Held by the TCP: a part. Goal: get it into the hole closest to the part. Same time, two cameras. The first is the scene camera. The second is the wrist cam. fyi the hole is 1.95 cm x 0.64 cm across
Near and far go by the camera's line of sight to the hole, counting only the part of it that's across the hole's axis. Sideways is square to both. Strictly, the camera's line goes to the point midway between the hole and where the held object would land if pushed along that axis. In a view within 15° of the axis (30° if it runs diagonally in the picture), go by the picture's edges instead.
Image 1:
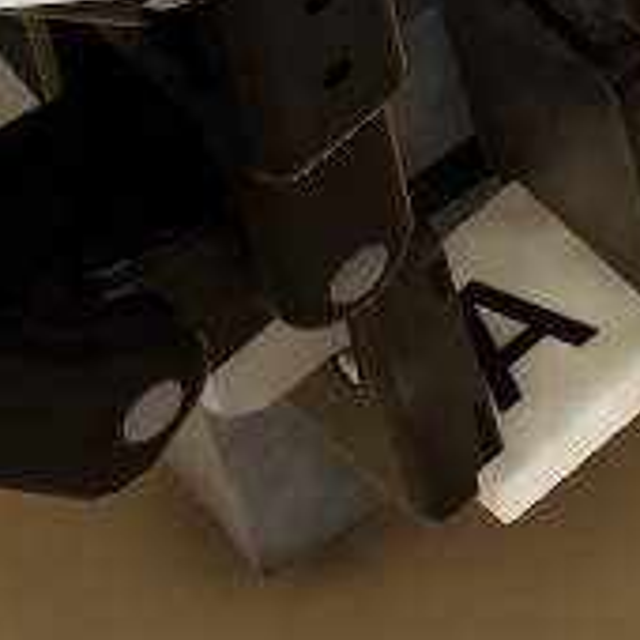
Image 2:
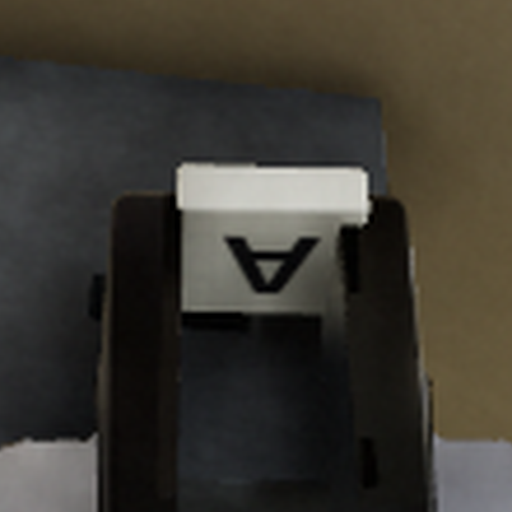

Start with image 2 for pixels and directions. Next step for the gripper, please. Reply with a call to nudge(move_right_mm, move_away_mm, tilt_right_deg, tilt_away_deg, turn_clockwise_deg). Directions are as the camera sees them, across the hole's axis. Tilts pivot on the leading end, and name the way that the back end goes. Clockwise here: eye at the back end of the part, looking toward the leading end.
nudge(-9.2, 0.7, 6, 1, 0)
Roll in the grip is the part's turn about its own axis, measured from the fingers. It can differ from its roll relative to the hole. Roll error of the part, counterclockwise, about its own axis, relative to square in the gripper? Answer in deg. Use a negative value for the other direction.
0
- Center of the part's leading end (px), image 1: (427, 273)
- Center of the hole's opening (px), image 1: (475, 160)
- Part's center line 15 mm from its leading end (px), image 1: (563, 396)
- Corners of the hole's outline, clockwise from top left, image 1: (361, 211), (575, 64), (587, 108), (375, 255)
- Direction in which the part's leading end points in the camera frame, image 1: [-0.66, -0.60, 0.45]
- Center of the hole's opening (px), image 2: (175, 303)
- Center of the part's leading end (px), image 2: (263, 293)
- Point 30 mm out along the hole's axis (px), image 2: (211, 132)
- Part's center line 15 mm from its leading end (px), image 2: (271, 210)
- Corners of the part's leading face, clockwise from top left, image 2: (177, 270), (348, 274), (351, 317), (176, 313)
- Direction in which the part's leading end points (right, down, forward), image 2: [-0.11, 0.70, 0.71]
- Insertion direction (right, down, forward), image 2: [-0.22, 0.69, 0.69]
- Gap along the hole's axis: 0.71 cm
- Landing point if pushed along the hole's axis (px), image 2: (253, 328)
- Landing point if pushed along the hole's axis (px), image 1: (372, 209)
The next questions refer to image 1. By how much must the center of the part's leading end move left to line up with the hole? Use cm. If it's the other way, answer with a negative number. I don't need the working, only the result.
-0.81
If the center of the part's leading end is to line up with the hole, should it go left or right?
Right
